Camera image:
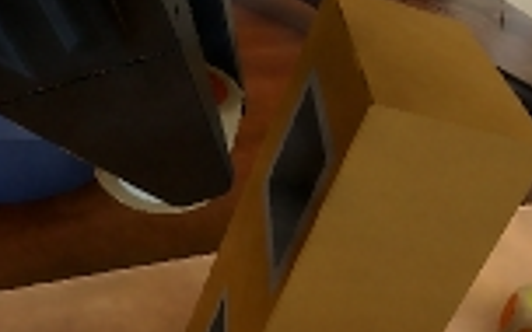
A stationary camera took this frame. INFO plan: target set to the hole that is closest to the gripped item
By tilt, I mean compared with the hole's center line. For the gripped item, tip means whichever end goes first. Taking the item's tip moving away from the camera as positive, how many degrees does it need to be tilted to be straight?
5°
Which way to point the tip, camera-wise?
Away from the camera.
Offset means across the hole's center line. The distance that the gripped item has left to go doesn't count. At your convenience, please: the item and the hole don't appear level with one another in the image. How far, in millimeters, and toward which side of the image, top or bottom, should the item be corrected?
Toward the bottom, 2 mm
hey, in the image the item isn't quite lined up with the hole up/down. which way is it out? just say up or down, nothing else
up
